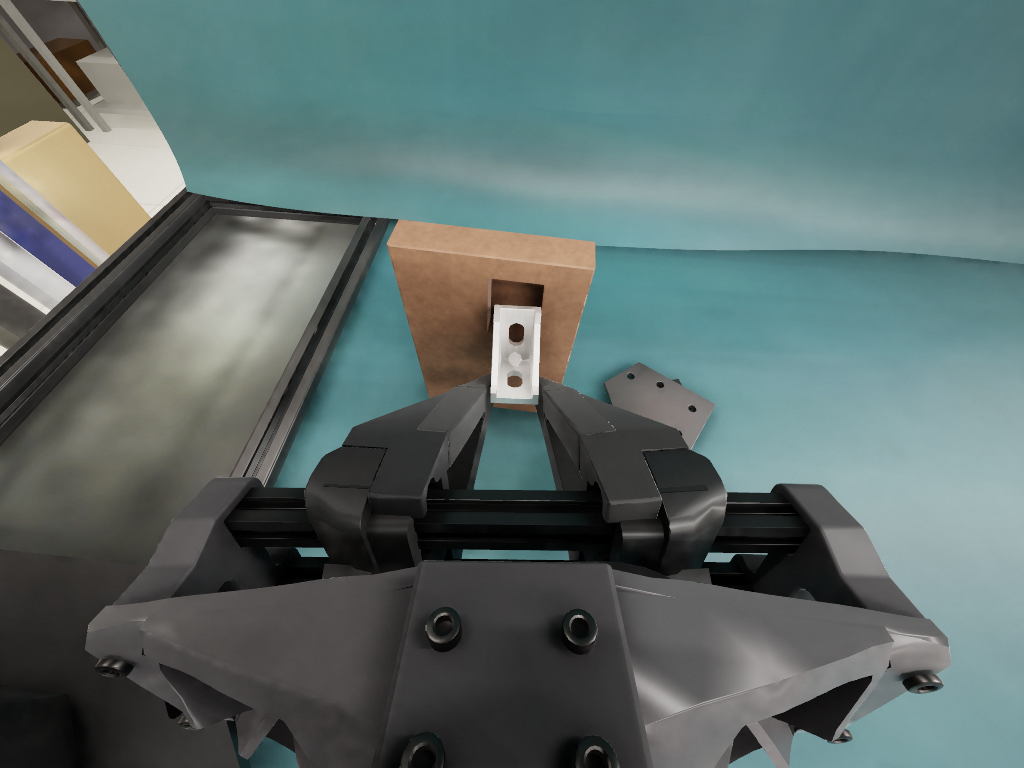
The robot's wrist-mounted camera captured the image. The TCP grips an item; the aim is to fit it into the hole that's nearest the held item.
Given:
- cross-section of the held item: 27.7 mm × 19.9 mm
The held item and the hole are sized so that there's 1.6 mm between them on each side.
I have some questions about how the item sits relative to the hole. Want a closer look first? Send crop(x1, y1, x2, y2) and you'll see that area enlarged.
crop(430, 240, 640, 450)
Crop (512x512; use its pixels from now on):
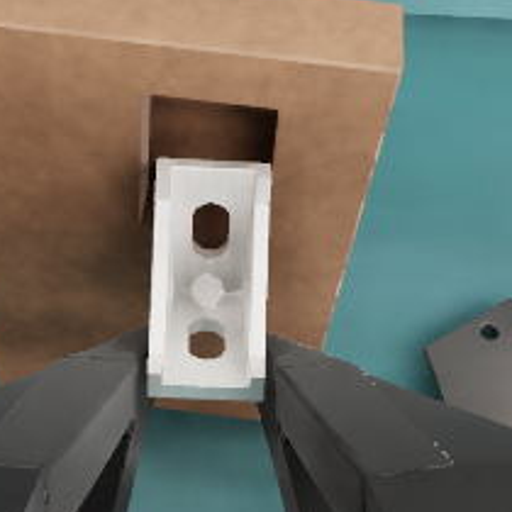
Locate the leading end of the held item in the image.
(209, 232)
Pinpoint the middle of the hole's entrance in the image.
(205, 172)
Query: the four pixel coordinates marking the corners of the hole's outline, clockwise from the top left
(137, 92), (283, 110), (262, 239), (139, 224)
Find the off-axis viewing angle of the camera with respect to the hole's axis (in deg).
45.1°
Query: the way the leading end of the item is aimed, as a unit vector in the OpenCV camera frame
[0.02, -0.64, 0.77]
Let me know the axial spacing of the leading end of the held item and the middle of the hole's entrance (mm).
7 mm
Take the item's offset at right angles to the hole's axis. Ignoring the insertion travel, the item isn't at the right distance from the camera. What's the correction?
Bring it closer to the camera.
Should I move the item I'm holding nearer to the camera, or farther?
I should move it nearer.
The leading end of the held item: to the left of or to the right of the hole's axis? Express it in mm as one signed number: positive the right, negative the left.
2
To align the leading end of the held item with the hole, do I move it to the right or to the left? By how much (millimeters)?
left, 2 mm
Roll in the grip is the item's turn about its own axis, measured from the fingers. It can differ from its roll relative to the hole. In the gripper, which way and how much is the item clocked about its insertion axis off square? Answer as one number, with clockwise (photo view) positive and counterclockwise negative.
2.2°
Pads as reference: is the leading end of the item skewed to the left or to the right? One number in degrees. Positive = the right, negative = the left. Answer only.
0.0
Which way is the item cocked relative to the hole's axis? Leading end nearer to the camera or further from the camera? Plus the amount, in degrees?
further, 16.9°
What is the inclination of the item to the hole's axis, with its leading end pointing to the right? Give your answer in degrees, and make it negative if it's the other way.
-4.1
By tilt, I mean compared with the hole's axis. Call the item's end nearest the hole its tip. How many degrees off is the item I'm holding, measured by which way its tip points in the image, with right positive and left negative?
-4.1°
